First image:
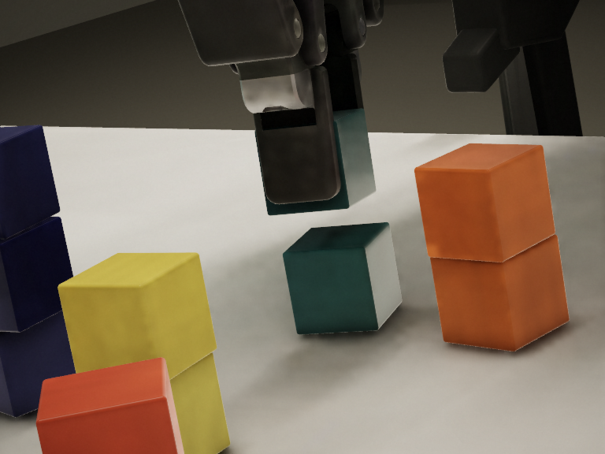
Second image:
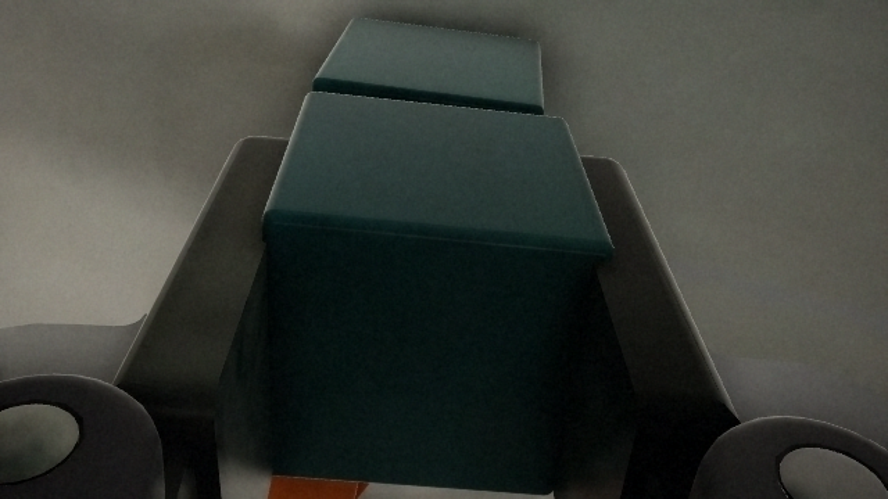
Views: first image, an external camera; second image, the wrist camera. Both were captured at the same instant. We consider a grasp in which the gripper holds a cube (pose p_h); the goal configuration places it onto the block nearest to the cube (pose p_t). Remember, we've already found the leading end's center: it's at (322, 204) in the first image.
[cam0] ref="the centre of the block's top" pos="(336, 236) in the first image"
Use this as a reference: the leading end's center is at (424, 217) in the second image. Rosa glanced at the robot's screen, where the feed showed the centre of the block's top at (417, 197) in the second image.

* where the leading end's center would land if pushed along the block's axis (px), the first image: (328, 236)
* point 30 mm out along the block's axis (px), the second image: (381, 358)
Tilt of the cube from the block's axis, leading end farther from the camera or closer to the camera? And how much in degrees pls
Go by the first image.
closer, 5°
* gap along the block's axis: 9.8 mm
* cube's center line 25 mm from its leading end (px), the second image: (422, 369)
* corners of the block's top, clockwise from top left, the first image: (280, 253), (309, 227), (390, 221), (364, 247)
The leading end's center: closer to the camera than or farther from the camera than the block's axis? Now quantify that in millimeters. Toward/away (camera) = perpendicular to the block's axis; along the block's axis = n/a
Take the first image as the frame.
farther, 2.5 mm
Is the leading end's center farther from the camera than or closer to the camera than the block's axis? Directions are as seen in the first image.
farther
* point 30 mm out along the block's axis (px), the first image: (319, 138)
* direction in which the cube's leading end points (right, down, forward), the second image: [-0.02, -0.51, 0.86]
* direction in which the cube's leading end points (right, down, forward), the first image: [0.15, 0.97, 0.16]
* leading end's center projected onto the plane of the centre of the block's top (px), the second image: (432, 176)
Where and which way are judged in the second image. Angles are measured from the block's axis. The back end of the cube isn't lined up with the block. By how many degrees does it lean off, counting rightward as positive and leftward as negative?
+5°
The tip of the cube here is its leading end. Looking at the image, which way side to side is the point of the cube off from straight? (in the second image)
Left
